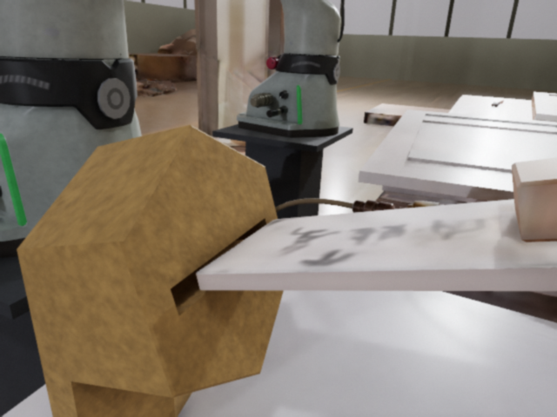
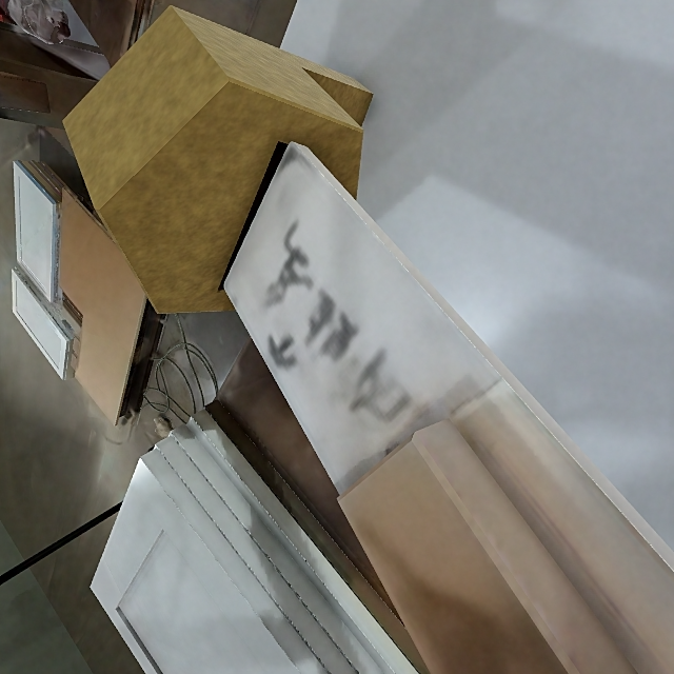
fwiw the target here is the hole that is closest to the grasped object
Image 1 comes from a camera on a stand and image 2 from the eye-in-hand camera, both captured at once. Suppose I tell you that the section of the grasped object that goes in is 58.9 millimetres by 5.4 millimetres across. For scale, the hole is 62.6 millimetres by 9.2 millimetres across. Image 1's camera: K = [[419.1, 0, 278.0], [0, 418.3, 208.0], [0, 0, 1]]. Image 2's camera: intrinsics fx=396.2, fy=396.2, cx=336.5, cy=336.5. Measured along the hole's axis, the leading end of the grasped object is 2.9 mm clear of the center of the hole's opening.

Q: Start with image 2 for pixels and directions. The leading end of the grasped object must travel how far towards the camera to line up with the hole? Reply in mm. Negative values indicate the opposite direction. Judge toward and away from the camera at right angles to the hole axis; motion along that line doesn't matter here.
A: -4.5
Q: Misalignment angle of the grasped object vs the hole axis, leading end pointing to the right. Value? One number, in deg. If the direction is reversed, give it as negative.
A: -1
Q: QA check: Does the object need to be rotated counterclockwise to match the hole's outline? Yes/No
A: Yes
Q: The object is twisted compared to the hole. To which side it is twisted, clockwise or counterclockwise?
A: Clockwise
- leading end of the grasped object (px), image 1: (241, 249)
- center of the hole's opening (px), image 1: (229, 258)
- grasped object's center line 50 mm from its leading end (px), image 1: (375, 242)
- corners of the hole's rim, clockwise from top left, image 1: (170, 289), (264, 217), (270, 238), (179, 316)
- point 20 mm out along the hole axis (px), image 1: (277, 256)
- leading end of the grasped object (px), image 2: (259, 221)
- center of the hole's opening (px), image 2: (254, 228)
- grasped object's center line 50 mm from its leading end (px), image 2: (332, 330)
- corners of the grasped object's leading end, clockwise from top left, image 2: (290, 139), (304, 144), (234, 285), (222, 284)
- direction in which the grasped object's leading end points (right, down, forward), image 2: [-0.50, -0.74, 0.44]
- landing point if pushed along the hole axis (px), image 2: (255, 216)
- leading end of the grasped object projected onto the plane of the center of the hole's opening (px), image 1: (234, 249)
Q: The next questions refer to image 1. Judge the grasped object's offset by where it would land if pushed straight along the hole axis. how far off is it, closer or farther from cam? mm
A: farther, 3.8 mm
